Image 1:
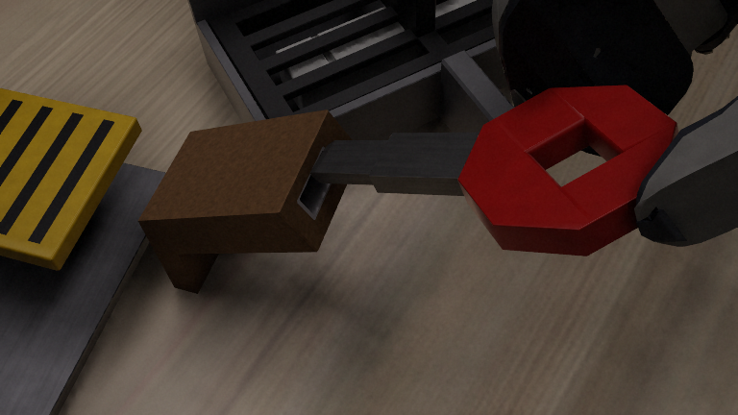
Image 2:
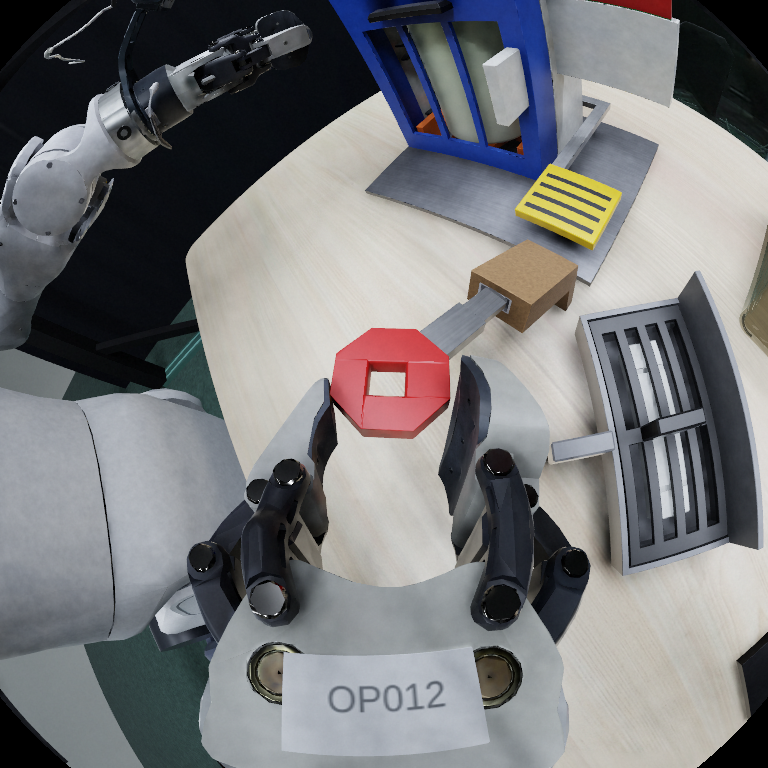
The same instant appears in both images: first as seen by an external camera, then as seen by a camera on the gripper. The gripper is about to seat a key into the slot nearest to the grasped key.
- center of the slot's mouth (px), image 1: (318, 182)
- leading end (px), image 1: (318, 161)
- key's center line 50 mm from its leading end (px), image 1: (501, 164)
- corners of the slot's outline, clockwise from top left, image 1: (322, 149), (337, 167), (315, 216), (299, 199)
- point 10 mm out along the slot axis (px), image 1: (348, 180)
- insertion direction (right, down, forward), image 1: [-0.79, 0.05, 0.61]
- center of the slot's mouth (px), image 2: (494, 297)
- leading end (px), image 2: (499, 294)
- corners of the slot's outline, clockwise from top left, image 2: (481, 283), (509, 300), (506, 312), (479, 296)
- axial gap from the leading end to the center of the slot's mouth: 2.0 mm
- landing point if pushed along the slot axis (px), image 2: (501, 293)
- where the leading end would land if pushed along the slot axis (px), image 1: (313, 162)
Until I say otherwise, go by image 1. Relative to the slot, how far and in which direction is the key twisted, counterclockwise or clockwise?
It's twisted 7° clockwise.
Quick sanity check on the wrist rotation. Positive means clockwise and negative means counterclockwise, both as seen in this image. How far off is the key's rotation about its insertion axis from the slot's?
7°
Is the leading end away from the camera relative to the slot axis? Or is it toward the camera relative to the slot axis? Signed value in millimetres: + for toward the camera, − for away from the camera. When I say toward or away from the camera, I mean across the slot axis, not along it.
1.4
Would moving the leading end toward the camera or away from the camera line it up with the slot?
away
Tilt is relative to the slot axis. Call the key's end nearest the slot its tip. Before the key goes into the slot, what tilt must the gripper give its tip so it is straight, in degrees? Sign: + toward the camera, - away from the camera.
-4°
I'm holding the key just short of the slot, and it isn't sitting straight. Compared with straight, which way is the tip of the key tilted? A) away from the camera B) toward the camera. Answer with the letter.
B
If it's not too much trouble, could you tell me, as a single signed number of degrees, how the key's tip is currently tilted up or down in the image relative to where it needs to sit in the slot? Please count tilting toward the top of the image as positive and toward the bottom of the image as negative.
+6°
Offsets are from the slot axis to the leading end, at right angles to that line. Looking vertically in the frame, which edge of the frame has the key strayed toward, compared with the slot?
The top edge
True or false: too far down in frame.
False
